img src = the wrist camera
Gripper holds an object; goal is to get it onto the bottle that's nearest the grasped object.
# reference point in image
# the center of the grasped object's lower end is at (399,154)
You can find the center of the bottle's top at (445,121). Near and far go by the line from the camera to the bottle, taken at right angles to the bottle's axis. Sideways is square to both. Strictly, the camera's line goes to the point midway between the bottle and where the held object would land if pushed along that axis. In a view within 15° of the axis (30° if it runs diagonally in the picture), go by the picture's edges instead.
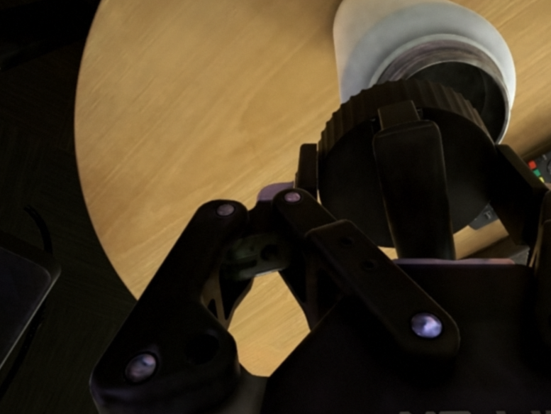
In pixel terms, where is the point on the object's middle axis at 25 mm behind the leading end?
(409,194)
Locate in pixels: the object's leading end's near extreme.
(360,89)
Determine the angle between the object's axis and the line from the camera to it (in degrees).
37
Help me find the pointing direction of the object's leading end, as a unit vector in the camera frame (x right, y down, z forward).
[-0.02, -0.59, 0.80]
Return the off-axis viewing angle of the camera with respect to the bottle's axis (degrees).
27
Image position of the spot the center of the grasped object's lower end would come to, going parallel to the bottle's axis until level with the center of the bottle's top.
(393,137)
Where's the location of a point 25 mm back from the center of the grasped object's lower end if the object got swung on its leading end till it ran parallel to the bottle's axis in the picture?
(411,184)
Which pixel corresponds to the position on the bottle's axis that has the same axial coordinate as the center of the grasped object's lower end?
(456,136)
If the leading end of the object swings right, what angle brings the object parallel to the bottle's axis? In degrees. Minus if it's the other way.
-5
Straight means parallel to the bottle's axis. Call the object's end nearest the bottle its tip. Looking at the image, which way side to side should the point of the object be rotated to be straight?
Left
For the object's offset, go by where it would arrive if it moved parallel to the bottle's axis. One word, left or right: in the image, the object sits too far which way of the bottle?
left
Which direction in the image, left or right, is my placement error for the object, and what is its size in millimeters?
Left, 23.3 mm
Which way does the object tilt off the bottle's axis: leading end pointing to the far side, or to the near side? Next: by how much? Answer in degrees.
8 deg to the near side
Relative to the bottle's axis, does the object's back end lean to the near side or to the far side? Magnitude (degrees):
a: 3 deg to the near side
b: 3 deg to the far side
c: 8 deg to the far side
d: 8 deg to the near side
c
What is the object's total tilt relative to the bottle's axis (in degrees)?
9
